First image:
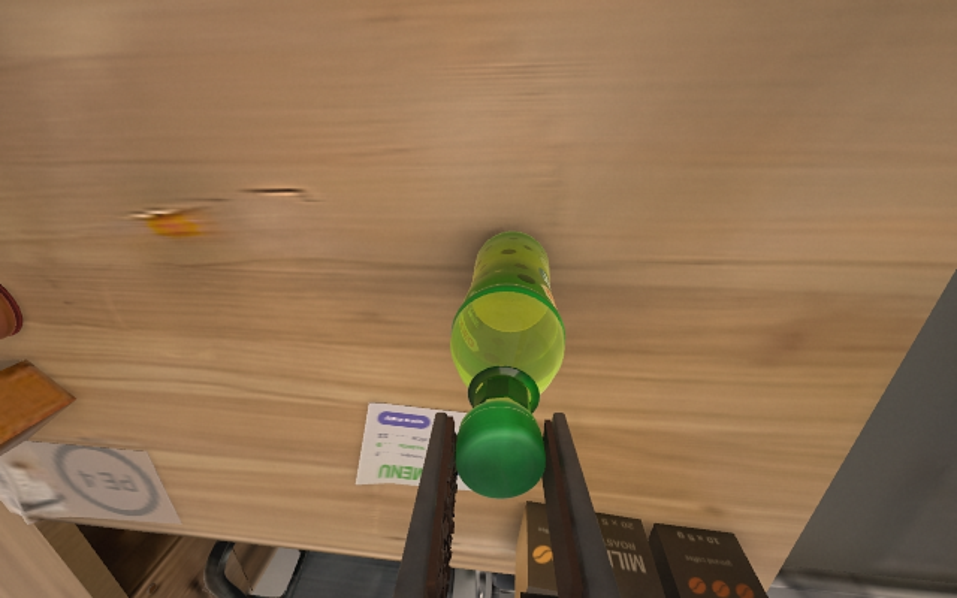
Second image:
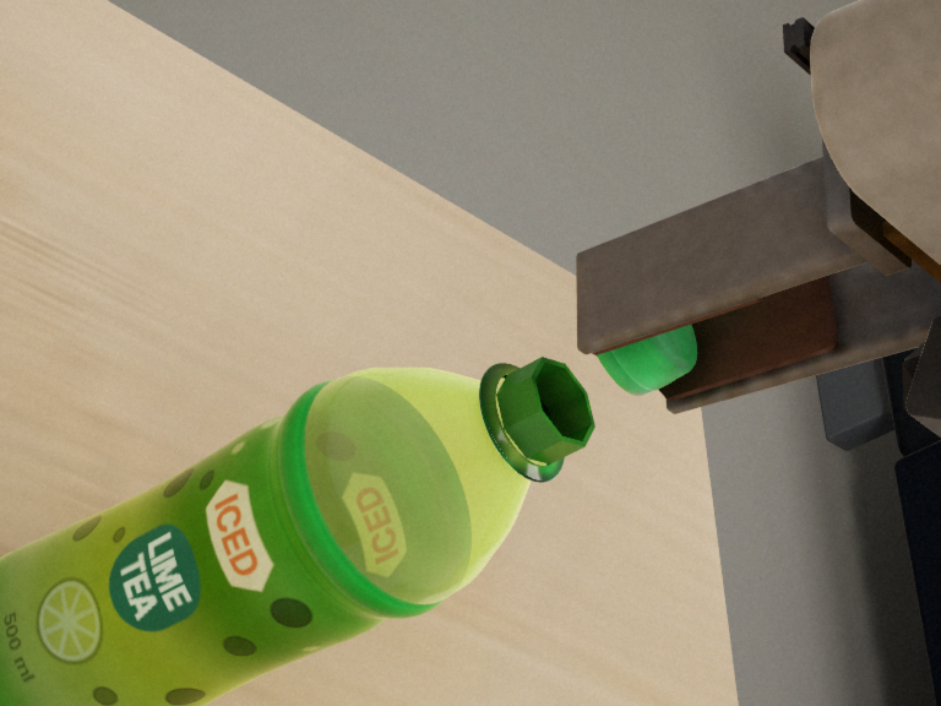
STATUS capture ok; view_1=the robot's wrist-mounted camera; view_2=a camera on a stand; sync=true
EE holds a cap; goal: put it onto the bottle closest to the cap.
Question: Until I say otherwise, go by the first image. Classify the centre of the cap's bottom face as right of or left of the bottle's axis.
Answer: Left
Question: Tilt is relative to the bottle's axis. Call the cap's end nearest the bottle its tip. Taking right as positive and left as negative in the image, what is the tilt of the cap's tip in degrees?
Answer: -5°
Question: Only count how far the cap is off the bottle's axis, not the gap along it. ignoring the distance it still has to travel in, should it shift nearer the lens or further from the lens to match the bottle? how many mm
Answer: further from the lens, 8.6 mm
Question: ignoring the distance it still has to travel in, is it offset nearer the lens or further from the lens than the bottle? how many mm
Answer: nearer the lens, 8.6 mm
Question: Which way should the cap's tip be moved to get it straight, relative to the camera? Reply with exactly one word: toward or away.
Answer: toward
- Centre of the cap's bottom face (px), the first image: (499, 434)
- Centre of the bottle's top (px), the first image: (501, 417)
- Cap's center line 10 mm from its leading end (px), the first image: (500, 454)
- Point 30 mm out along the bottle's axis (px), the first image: (497, 480)
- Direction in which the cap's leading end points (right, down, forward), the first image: [0.02, -0.33, 0.94]
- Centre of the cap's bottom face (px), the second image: (615, 343)
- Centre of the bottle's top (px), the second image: (563, 401)
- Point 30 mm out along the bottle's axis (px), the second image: (658, 353)
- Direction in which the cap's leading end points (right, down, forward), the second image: [-0.80, 0.43, 0.42]
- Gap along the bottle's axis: 18.0 mm
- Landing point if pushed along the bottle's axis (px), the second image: (559, 371)
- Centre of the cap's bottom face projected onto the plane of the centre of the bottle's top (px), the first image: (501, 400)
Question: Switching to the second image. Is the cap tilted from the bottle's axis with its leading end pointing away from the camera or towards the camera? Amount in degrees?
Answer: 7° towards
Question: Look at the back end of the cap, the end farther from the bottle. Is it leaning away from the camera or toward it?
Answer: Away
